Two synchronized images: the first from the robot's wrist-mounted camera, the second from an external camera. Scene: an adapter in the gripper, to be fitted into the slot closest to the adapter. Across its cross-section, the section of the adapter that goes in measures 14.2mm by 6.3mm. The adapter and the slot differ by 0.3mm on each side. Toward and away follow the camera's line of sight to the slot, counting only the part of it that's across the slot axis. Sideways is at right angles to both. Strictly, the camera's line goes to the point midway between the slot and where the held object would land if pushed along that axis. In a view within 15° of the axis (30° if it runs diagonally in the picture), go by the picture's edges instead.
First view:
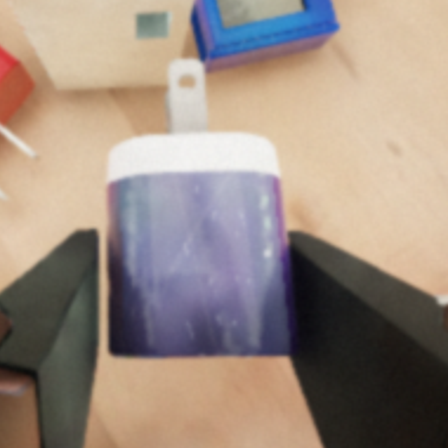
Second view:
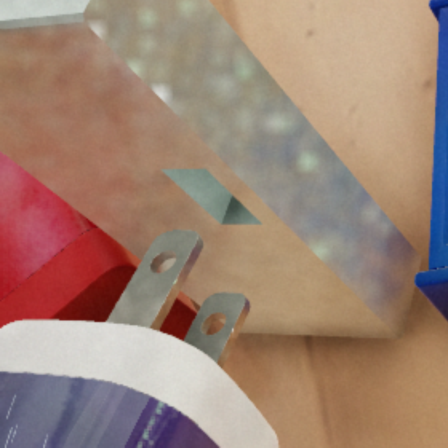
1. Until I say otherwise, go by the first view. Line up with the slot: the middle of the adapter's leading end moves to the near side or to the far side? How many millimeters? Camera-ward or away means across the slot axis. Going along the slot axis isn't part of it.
far side, 2.0 mm
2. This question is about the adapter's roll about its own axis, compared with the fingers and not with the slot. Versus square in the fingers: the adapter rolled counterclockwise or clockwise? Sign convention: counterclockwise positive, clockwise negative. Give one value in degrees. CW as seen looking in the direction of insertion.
0
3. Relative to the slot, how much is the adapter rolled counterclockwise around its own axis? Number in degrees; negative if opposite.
-1
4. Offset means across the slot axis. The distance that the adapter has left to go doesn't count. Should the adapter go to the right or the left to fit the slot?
It should go to the left.
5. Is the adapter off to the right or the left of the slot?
It's off to the right.
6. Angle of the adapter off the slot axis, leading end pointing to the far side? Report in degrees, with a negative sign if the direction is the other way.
10
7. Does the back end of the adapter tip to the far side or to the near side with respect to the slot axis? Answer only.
near side
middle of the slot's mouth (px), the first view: [153, 26]
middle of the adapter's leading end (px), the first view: [182, 75]
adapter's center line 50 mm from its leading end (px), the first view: [198, 348]
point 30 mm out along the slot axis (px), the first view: [158, 176]
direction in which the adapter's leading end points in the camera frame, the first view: [-0.01, -0.95, 0.30]
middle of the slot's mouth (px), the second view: [213, 197]
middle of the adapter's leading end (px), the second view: [209, 265]
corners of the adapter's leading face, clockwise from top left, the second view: [160, 229], [203, 229], [255, 299], [214, 297]
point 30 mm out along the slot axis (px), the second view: [125, 425]
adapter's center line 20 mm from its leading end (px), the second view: [129, 416]
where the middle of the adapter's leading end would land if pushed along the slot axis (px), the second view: [237, 188]
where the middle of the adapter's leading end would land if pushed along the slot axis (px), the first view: [180, 21]
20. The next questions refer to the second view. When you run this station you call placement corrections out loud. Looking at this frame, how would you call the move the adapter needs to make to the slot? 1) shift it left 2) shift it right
1
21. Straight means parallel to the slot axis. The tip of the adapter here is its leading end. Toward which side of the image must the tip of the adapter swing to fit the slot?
Left
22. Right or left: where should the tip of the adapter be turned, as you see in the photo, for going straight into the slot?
left
